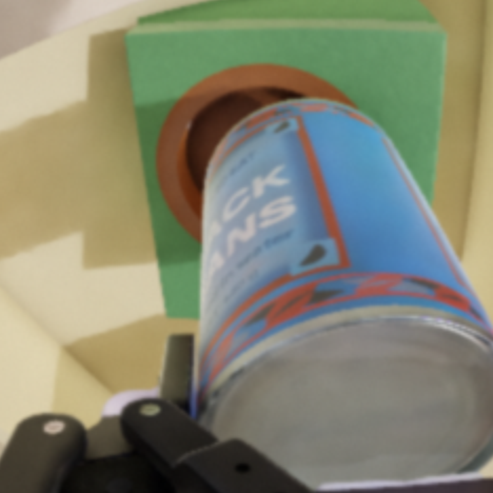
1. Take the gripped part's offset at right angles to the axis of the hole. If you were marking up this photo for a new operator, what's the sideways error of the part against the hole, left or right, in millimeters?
Right, 15.7 mm

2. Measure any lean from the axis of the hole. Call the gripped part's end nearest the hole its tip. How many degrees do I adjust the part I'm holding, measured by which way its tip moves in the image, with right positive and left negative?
10°

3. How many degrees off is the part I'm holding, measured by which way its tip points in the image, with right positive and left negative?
-10°

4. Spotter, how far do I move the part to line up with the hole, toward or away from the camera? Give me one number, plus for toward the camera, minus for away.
-7.0 mm
